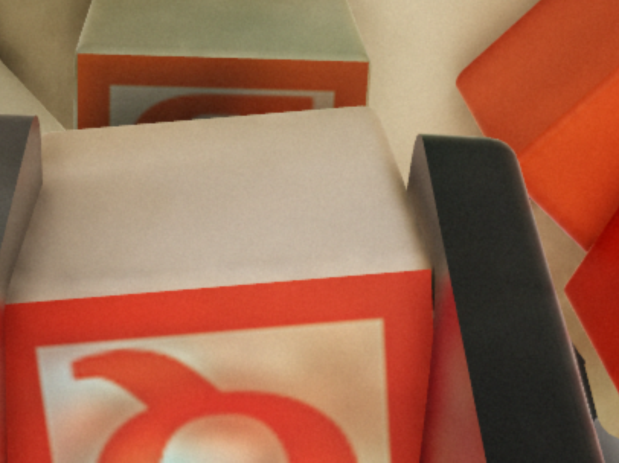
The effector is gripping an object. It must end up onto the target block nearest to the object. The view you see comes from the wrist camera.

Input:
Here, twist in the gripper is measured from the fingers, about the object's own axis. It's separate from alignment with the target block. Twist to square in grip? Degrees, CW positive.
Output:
+7°
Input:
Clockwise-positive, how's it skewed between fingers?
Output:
-7°
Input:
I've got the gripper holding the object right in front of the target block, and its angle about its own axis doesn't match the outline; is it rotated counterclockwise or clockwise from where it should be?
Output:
It's rotated 7° counterclockwise from where it should be.
